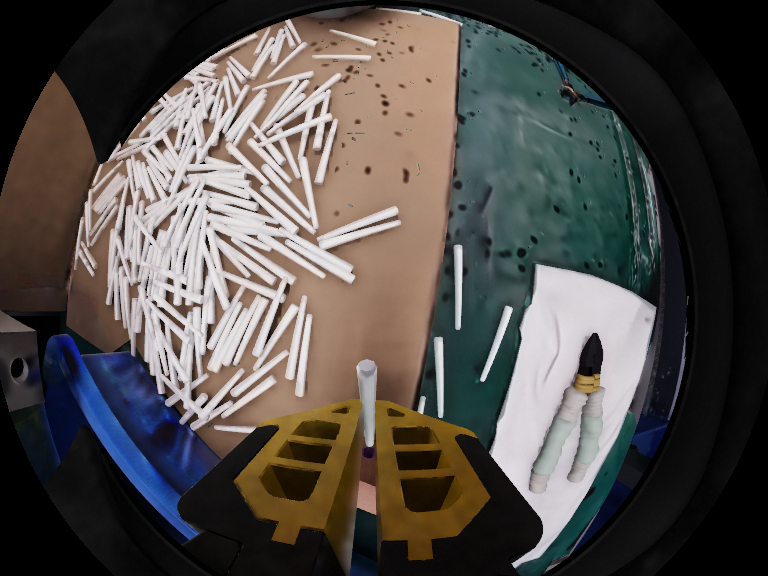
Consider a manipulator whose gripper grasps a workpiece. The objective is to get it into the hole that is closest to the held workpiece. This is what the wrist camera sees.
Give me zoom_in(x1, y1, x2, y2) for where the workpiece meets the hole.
zoom_in(310, 380, 410, 480)
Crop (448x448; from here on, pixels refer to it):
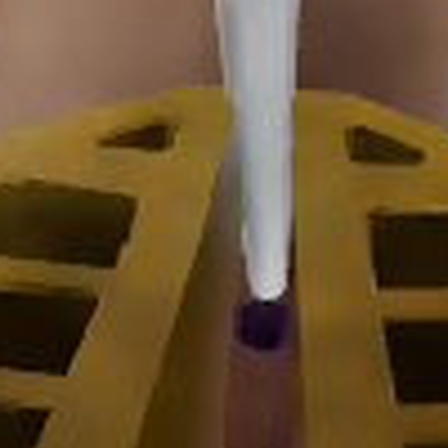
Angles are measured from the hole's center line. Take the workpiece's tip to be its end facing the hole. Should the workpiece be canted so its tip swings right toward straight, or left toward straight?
Left
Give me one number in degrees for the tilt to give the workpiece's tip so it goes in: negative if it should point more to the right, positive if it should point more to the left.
+5°
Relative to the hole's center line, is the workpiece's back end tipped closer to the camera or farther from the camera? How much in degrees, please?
closer, 2°
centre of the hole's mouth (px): (265, 324)
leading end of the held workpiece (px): (268, 287)
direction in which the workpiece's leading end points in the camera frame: [-0.02, 0.85, 0.52]
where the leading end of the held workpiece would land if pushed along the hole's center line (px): (260, 327)
